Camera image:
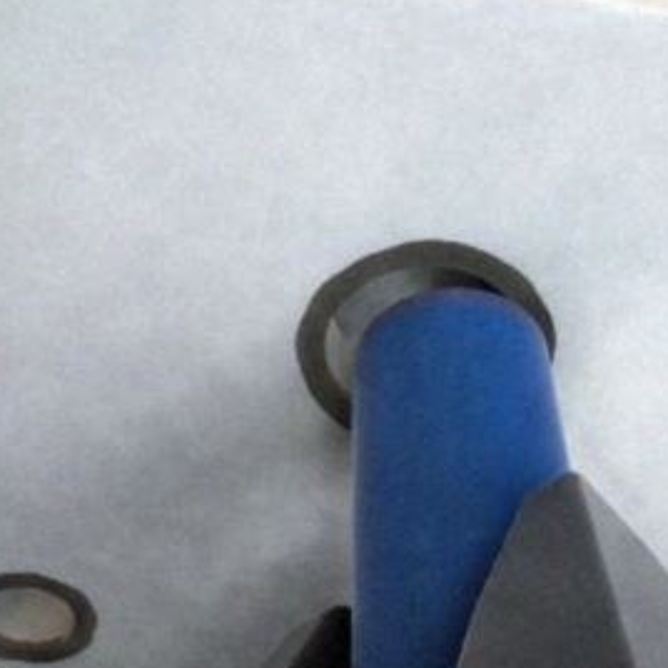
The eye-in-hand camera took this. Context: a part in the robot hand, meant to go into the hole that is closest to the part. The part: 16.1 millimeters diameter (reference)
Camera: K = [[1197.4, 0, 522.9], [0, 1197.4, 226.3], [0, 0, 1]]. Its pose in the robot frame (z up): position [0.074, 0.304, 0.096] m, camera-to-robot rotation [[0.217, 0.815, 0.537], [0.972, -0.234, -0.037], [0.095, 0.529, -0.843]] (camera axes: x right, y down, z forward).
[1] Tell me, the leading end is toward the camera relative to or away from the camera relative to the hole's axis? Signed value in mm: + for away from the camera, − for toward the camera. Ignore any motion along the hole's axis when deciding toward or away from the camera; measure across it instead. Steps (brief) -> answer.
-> Leading end at [450, 360], hole at [426, 350]
Gap along the axis ≈ 2.6 mm
Pushed straight in, it lands at [449, 341]
Its miss has a component of 7.3 px toward the camera
Scale that way ≈ 9.37 px/mm
Offset = 7.3 / 9.37 = 0.8 mm
=> -0.8
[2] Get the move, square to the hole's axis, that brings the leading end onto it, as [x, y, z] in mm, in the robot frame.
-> [0.3, -2.1, 0.0]
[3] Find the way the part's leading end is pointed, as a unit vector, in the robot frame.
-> [-0.05, -0.01, -1.00]
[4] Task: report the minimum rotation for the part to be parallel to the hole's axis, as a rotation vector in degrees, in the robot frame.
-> [0, -3, 0]
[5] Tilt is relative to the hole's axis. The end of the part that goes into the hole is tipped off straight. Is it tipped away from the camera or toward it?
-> toward
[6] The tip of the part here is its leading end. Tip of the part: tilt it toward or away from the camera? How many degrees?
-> Away, 3°
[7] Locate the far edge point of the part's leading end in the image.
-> [454, 430]
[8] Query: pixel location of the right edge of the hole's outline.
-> [527, 343]
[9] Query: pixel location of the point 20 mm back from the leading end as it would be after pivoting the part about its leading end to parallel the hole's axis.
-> [463, 542]
